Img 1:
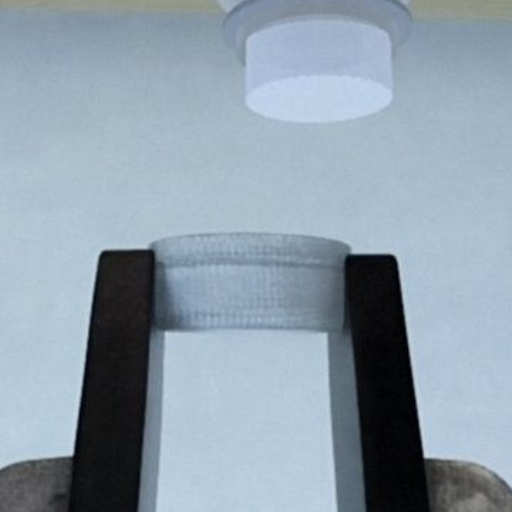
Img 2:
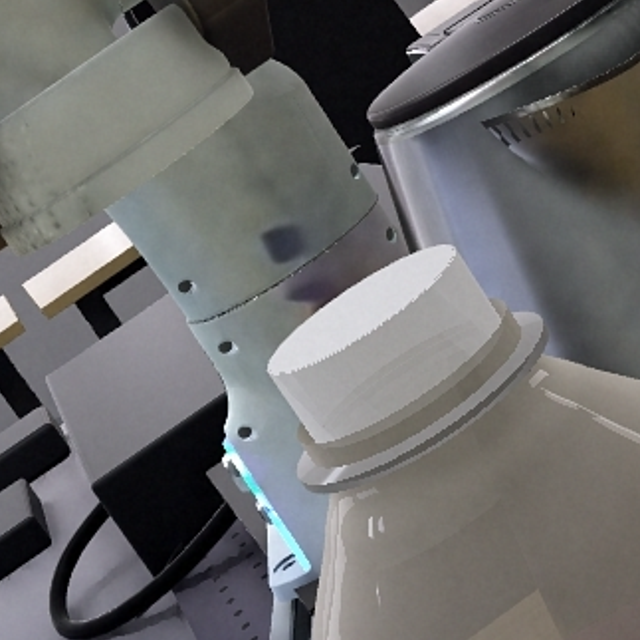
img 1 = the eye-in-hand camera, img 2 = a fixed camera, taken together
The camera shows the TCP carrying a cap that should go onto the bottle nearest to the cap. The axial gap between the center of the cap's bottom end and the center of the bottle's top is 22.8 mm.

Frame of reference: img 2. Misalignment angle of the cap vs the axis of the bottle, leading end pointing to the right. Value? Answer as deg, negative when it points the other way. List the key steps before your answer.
Leading end at (136, 174)
10 mm back along its center line: (76, 88)
If it were straight, that would be at (77, 87)
The difference has a component of 1.5 px to the left
At about 10.36 px/mm, that's 1.5 / 10.36 = 0.1 mm
Its rear end leans asin(0.1 / 10) = 1° that way, so its leading end points to the right
Answer: 1
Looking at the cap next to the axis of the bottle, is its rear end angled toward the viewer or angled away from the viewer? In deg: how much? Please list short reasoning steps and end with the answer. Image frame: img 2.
If it were straight, the cap would be seen about 86° from end-on
It's seen about 86° from end-on
Its rear end leans 86 - 86 = 0°
Answer: 0°
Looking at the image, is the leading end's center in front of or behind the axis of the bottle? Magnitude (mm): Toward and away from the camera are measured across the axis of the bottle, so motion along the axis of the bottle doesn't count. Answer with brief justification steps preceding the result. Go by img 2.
Img 2: leading end at (136, 174), bottle at (359, 307)
Img 1: leading end at (250, 247), bottle at (318, 101)
Let g be the gap along the axis, d the offset away from img 2's camera, and s the offset to the right in img 2
s ≈ -11.0 mm
In img 2 it looks 22.9 mm out along the axis: 0.98 g + 0.2 d + 0.01 s = 22.9
In img 1 it looks 19.8 mm out along the axis: 0.95 g - 0.32 d + 0.07 s = 19.8
Solving: g = 22.8 mm, d = 3.4 mm
Answer: Behind, 3.4 mm
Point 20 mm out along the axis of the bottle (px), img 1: (321, 232)
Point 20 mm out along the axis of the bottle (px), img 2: (247, 137)
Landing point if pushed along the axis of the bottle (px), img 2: (265, 363)
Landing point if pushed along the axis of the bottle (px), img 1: (249, 91)
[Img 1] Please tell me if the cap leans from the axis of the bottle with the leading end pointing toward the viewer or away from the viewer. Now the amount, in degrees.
Toward, 1°
